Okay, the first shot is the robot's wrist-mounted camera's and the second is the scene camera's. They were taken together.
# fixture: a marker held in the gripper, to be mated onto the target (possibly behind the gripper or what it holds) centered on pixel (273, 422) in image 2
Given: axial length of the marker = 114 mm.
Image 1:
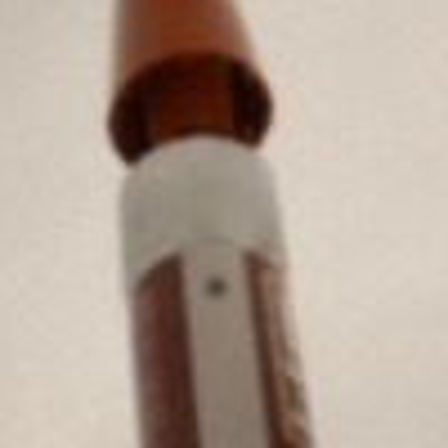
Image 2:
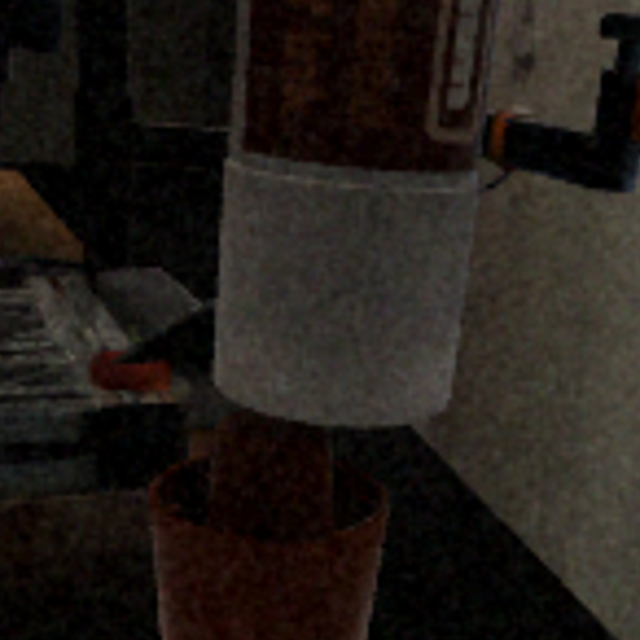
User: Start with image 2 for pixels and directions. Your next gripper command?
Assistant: Shift the marker 4 mm left and 1 mm to the near side. Then push it straight on.
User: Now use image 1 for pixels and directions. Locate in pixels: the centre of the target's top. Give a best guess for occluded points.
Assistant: (195, 151)
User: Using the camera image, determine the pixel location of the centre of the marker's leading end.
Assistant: (196, 197)
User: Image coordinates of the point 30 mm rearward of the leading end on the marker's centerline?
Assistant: (218, 395)
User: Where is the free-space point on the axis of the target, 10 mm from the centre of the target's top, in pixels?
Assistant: (203, 210)
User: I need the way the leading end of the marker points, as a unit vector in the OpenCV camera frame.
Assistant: [0.02, -0.79, 0.61]
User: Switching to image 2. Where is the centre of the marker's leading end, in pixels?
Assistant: (331, 389)
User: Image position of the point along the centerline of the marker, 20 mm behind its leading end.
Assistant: (358, 112)
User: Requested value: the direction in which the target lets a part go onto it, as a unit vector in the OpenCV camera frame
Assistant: [-0.06, 0.93, 0.36]
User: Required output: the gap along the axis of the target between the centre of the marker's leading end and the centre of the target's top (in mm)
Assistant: 3 mm
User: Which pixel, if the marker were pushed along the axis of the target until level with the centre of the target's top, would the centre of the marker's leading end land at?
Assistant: (329, 422)
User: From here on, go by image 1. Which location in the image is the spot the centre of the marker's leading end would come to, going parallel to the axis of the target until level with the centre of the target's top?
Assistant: (194, 181)
